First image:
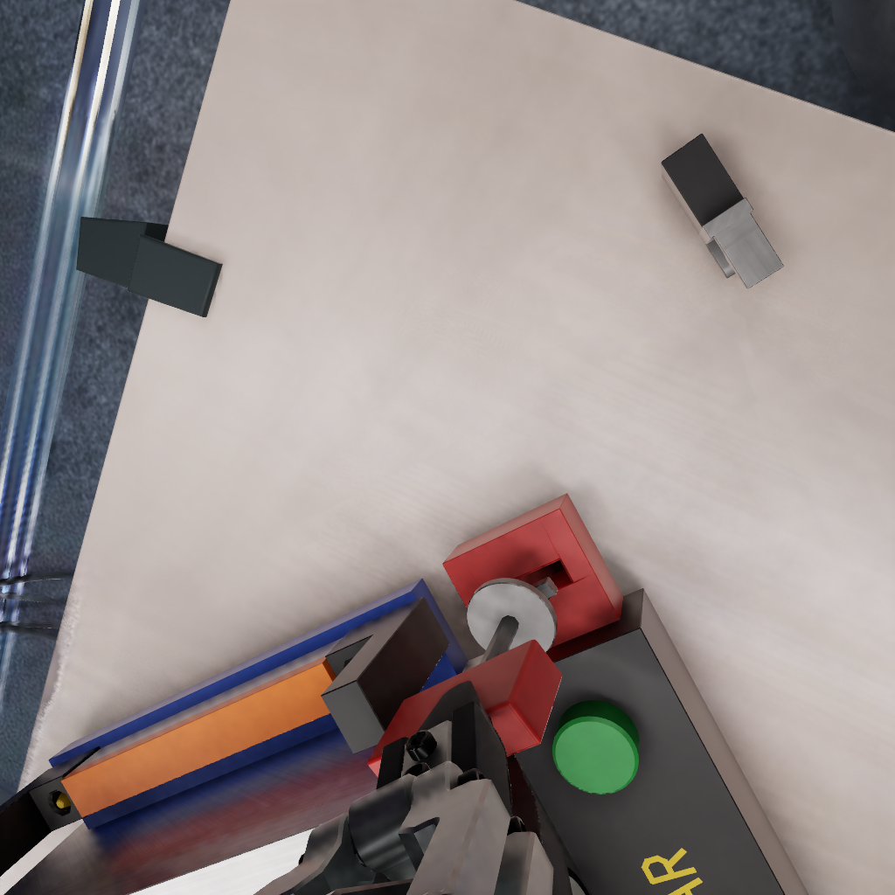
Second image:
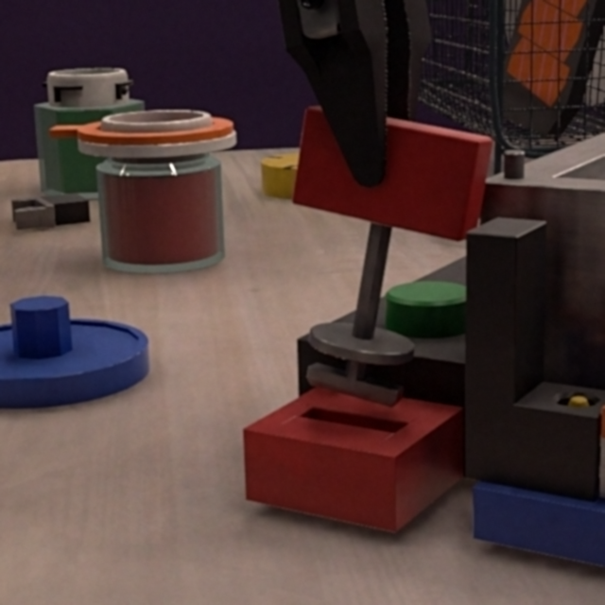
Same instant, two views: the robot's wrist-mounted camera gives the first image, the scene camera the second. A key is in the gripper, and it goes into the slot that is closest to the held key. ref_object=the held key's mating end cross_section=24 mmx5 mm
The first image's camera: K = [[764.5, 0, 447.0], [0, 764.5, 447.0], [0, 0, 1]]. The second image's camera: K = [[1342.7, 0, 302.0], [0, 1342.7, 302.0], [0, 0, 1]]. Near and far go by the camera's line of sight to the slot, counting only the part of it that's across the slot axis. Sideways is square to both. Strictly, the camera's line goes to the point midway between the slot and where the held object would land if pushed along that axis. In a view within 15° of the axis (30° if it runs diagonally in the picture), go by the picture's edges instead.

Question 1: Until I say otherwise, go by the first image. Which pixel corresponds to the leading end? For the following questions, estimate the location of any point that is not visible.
[522, 595]
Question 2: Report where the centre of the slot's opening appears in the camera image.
[526, 588]
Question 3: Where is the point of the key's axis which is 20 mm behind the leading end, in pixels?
[505, 633]
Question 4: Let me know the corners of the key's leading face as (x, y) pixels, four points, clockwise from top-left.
[488, 605], [549, 573], [558, 585], [497, 617]
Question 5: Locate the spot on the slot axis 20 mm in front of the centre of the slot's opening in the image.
[514, 613]
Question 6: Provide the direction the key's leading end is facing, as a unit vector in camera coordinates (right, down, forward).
[0.33, -0.35, 0.88]
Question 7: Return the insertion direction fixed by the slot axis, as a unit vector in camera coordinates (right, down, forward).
[0.27, -0.19, 0.94]
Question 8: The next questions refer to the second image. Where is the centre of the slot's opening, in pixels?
[352, 419]
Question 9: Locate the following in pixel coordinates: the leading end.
[352, 395]
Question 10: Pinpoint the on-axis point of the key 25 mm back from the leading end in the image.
[369, 297]
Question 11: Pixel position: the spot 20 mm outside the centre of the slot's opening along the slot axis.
[350, 341]
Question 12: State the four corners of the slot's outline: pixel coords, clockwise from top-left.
[297, 415], [313, 406], [408, 422], [393, 432]
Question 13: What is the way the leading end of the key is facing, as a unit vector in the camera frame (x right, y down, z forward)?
[-0.15, 0.96, 0.23]
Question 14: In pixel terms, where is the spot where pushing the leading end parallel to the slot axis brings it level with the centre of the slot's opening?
[353, 419]
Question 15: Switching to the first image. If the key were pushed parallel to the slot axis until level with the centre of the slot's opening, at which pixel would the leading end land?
[526, 588]
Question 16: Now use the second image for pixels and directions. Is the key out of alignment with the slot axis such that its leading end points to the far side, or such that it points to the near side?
near side
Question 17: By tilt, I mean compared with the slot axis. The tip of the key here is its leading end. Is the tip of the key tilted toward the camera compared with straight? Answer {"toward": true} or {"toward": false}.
{"toward": true}
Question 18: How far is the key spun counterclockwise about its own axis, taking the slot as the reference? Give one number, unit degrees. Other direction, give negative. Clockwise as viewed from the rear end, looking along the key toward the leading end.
6
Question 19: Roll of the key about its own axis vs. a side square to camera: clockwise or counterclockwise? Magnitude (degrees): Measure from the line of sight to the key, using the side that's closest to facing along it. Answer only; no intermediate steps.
20° clockwise
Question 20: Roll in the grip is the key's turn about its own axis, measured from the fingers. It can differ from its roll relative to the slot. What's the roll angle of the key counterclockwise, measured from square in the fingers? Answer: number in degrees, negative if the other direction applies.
7
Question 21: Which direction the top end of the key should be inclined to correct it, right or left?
It should be inclined to the left.
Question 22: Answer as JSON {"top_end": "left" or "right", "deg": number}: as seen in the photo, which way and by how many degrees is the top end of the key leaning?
{"top_end": "right", "deg": 10}
